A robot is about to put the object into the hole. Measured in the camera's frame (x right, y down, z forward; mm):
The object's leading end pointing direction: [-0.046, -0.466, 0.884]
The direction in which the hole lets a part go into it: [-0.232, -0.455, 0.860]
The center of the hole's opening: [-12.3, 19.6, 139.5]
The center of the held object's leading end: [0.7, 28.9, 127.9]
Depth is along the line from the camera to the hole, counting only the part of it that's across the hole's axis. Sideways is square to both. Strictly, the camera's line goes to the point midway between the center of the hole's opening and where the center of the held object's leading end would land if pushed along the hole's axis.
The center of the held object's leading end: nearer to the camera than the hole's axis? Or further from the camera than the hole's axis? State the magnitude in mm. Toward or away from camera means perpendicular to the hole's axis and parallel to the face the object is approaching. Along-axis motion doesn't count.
4.8 mm further

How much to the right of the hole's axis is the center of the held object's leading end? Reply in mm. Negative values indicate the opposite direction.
8.4

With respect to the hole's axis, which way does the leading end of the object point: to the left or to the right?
right

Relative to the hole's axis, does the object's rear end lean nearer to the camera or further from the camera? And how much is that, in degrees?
3° nearer
